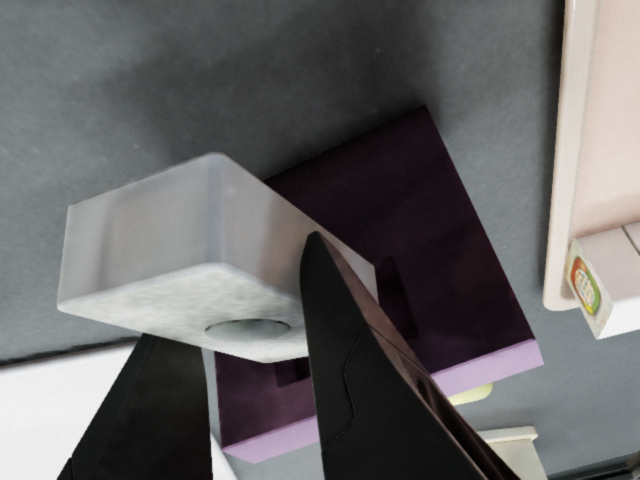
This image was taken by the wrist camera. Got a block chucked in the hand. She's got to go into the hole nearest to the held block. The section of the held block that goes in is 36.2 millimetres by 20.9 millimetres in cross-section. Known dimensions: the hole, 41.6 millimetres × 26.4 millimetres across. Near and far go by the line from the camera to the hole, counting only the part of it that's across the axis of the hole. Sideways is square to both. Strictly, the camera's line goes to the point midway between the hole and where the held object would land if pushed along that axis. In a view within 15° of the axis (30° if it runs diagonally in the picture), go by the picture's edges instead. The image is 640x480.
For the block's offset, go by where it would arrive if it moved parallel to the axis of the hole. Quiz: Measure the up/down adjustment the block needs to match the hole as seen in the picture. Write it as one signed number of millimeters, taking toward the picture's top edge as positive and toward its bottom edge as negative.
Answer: +2.4 mm
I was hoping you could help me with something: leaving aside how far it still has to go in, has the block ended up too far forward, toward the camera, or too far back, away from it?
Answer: back
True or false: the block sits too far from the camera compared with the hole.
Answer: True
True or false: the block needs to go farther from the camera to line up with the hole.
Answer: False
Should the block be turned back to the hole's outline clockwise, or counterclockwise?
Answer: counterclockwise
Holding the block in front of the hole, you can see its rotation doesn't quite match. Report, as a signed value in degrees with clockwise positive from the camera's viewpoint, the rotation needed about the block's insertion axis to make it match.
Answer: -12 degrees
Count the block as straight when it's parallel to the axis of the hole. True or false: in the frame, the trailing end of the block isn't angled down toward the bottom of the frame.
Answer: False
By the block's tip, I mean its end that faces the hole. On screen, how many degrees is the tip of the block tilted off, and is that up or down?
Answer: 9°, up
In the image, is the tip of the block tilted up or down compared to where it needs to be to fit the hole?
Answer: up
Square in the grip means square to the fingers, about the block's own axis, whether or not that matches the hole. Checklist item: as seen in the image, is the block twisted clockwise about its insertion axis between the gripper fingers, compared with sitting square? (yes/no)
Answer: Yes
